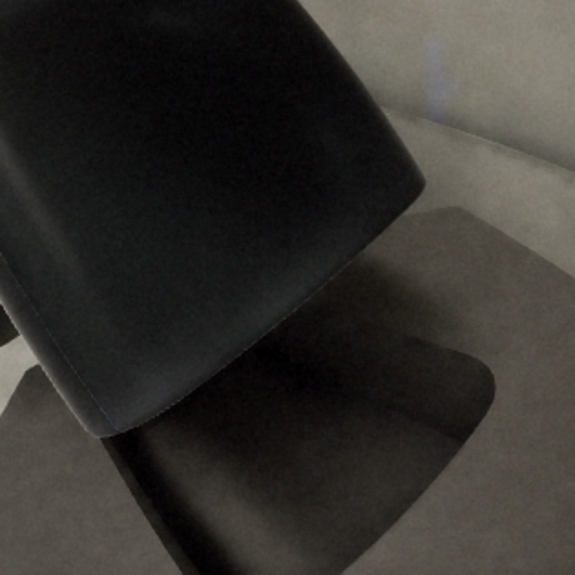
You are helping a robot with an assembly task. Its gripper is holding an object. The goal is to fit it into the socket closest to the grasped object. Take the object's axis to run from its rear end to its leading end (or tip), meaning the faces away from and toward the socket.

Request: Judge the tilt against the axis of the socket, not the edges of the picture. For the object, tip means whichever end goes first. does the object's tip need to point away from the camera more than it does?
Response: yes
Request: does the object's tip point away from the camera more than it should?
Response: no
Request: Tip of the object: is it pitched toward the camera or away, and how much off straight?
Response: Toward, 19°
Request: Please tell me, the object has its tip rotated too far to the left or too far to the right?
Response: Too far to the right.
